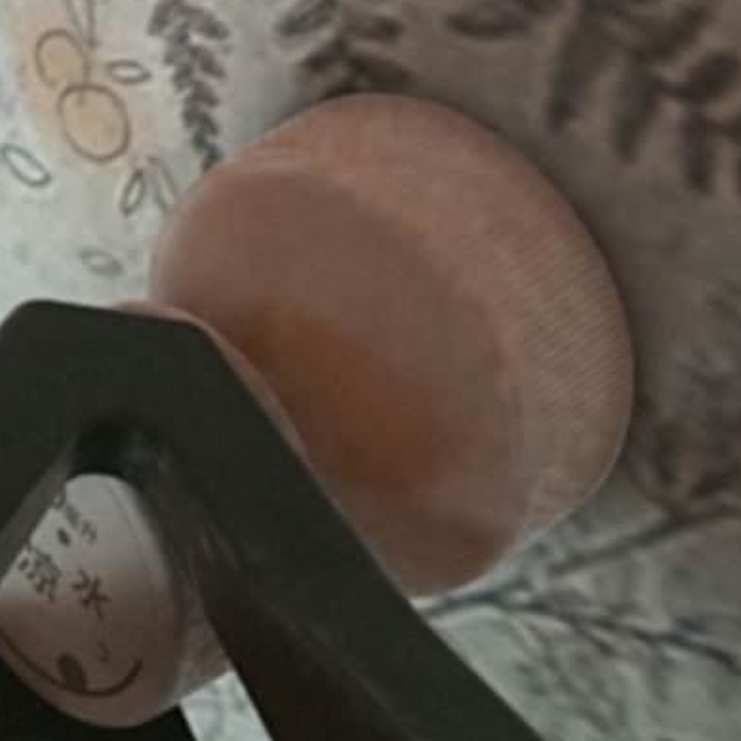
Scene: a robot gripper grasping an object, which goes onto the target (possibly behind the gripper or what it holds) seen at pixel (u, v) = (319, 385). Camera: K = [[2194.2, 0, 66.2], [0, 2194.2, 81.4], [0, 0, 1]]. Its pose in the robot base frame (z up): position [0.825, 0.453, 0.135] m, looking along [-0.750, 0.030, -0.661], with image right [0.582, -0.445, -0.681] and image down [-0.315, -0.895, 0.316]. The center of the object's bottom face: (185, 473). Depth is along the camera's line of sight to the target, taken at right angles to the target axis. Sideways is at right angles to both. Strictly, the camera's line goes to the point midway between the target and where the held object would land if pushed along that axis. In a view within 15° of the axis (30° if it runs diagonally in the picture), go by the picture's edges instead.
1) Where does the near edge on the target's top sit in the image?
(468, 285)
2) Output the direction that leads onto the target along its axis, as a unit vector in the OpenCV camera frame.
[0.68, -0.32, 0.66]
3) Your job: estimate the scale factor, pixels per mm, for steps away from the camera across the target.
8.6
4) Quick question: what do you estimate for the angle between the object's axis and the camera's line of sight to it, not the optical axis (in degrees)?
53
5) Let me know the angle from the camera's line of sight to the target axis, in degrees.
47
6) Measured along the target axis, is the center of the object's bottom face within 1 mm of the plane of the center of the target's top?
No
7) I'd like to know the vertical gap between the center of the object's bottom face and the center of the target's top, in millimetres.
10.9
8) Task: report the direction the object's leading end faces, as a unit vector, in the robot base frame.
[0.05, -0.05, -1.00]
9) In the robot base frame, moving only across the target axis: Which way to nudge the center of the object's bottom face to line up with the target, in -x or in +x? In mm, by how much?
6.6 mm +x
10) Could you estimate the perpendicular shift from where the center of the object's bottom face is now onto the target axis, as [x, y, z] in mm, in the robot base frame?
[6.6, 1.2, 0.0]
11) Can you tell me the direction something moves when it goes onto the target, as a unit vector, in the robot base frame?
[0.00, 0.00, -1.00]
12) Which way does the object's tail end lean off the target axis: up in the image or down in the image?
Up
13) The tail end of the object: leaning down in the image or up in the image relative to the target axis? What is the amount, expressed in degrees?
3° up
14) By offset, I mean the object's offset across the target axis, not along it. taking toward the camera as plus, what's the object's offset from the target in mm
-6.7 mm
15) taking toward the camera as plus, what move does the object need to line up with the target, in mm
+6.7 mm
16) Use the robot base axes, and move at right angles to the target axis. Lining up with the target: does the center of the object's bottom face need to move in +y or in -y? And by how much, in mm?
1.2 mm +y
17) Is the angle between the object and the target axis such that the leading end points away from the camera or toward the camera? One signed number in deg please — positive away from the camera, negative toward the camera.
-2
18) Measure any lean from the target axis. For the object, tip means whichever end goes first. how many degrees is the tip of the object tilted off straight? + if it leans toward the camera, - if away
+2°
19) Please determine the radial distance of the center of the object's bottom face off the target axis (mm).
6.7
